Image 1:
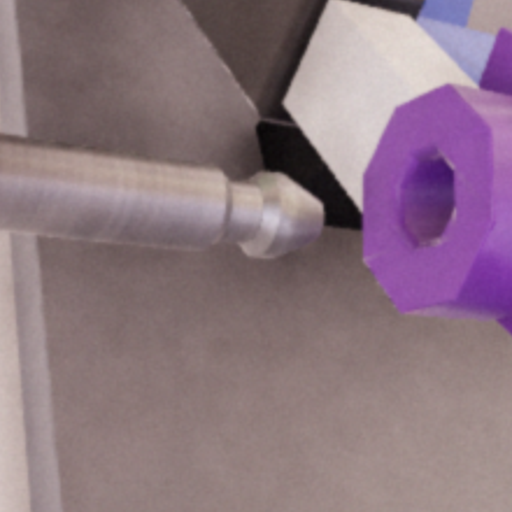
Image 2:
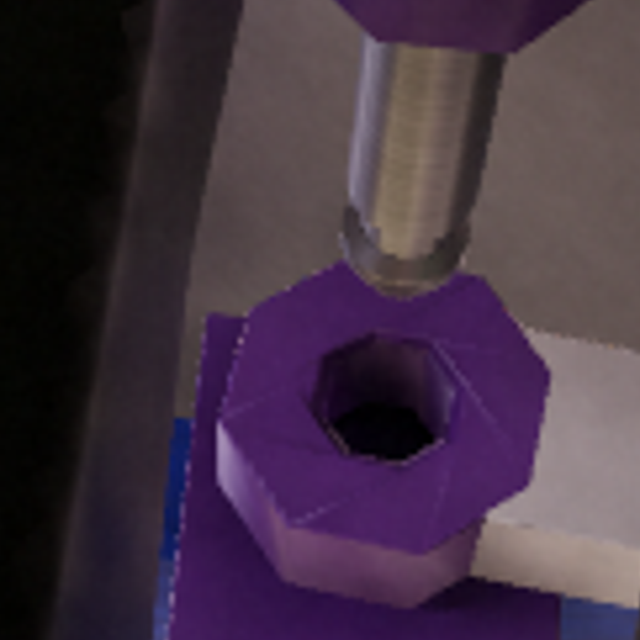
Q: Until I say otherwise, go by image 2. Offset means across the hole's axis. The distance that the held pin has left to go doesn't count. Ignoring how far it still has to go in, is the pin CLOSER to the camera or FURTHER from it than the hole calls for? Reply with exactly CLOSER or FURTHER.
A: FURTHER
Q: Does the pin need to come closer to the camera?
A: Yes.
